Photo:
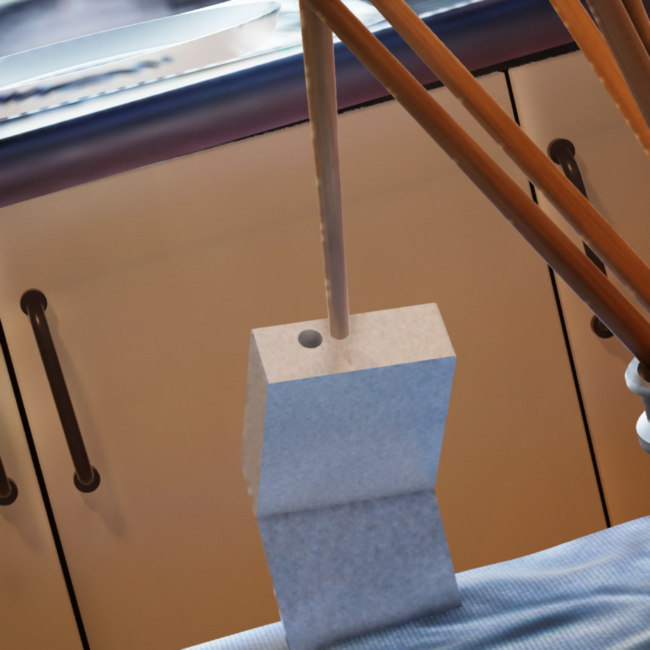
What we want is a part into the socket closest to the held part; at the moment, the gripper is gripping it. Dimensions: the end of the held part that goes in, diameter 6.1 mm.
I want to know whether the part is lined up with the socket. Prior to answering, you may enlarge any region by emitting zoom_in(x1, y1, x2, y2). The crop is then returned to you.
zoom_in(250, 260, 390, 400)
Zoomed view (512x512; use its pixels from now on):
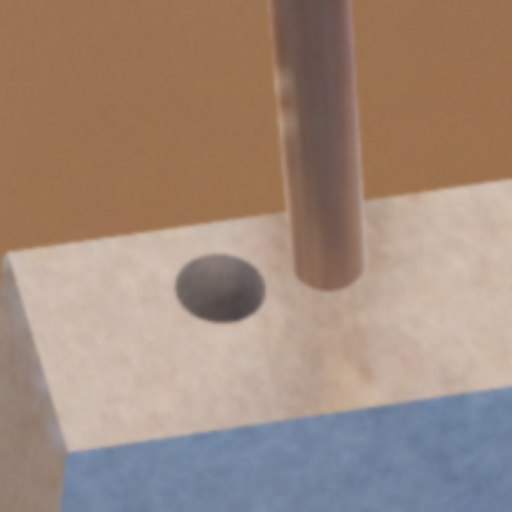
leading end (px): (330, 274)
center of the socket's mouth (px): (220, 288)
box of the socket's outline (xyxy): [175, 253, 265, 323]
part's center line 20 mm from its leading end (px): (315, 81)
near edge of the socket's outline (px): (216, 322)
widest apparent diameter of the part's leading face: 76 px
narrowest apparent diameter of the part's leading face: 53 px
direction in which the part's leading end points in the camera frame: [0.06, 0.72, 0.69]
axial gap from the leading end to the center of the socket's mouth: 4 mm
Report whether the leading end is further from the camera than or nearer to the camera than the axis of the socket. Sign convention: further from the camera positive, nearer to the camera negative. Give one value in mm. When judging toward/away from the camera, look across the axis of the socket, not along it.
-1
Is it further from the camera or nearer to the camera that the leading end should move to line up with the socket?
further
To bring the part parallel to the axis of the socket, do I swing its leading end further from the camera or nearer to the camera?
further
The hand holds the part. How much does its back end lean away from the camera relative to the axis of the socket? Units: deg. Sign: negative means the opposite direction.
4
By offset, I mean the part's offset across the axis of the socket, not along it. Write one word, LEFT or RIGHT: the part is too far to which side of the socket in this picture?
RIGHT
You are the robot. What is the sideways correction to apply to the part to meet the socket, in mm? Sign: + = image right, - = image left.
-8 mm
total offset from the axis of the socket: 8 mm
